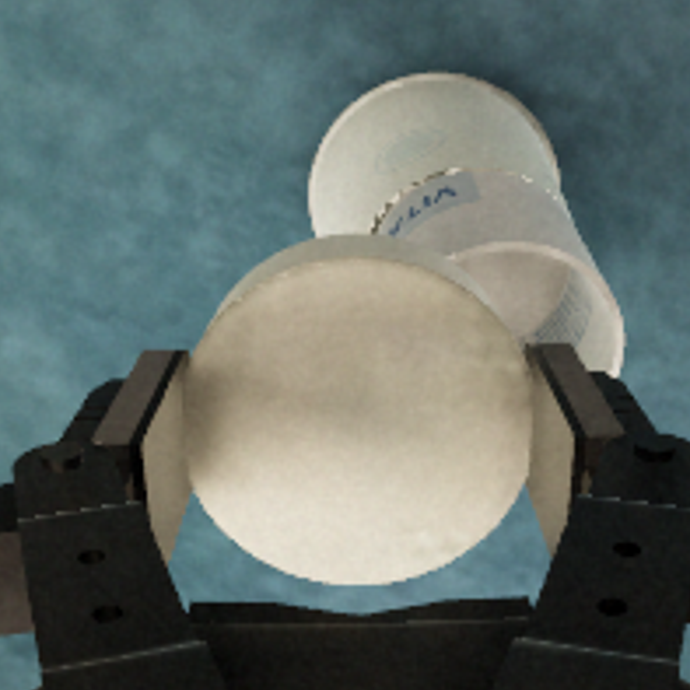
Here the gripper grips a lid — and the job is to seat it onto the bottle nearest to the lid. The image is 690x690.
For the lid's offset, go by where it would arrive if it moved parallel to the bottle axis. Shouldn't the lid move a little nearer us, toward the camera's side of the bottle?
No

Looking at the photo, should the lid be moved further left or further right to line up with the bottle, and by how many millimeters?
Further right, 26.9 mm

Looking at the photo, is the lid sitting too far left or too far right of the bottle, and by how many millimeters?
Too far left, 26.9 mm

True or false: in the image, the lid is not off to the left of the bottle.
False

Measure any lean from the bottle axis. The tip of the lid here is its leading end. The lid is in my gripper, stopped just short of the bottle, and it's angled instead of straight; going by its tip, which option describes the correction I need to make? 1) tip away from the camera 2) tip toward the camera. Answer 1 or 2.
2

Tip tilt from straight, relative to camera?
9° away from the camera.
